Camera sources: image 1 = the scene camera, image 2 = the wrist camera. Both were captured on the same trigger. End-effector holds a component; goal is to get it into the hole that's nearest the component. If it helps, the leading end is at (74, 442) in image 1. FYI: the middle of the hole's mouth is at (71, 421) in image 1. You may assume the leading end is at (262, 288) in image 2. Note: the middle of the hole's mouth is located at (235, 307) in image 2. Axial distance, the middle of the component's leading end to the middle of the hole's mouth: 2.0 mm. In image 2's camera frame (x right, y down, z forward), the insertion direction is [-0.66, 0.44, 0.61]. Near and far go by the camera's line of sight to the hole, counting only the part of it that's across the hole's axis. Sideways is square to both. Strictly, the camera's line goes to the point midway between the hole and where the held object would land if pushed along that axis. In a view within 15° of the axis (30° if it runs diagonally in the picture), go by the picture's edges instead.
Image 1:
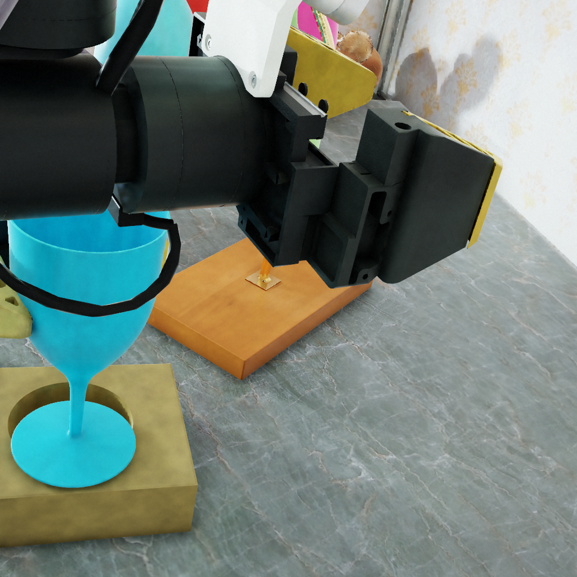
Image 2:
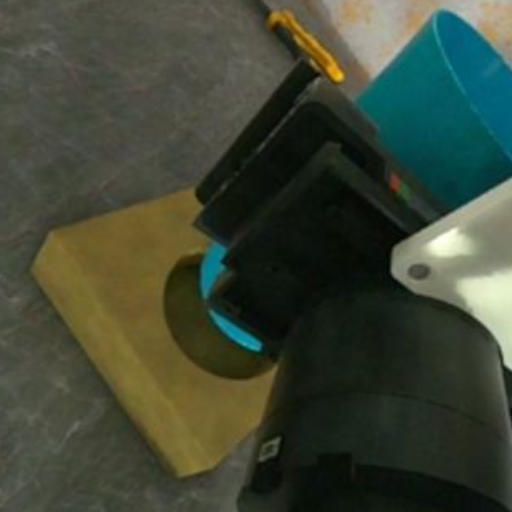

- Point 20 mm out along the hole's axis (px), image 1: (72, 398)
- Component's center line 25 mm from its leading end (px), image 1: (76, 412)
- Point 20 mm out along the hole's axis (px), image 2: (254, 293)
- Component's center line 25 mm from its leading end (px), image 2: (286, 270)
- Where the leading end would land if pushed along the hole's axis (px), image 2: (260, 289)
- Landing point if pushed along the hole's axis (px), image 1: (74, 444)
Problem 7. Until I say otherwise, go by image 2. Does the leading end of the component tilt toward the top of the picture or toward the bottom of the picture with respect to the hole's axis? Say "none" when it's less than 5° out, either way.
none
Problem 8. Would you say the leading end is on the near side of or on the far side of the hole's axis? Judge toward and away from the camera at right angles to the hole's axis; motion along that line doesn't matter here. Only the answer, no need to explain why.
Far side
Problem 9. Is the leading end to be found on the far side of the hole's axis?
Yes
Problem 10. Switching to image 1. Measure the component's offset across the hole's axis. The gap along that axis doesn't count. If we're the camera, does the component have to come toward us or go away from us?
away from us
